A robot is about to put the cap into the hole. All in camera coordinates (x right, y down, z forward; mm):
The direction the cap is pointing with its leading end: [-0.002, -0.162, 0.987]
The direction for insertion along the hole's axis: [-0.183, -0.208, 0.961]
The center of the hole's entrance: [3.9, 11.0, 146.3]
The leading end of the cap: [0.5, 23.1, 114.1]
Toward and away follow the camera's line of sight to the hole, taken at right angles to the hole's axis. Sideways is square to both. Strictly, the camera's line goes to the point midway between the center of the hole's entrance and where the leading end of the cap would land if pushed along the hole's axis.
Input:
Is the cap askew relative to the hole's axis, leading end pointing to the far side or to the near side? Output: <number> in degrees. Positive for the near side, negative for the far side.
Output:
-8

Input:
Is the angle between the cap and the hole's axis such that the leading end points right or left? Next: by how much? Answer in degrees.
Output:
Right, 8°

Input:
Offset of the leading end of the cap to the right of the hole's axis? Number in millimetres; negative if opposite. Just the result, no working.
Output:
-10.8
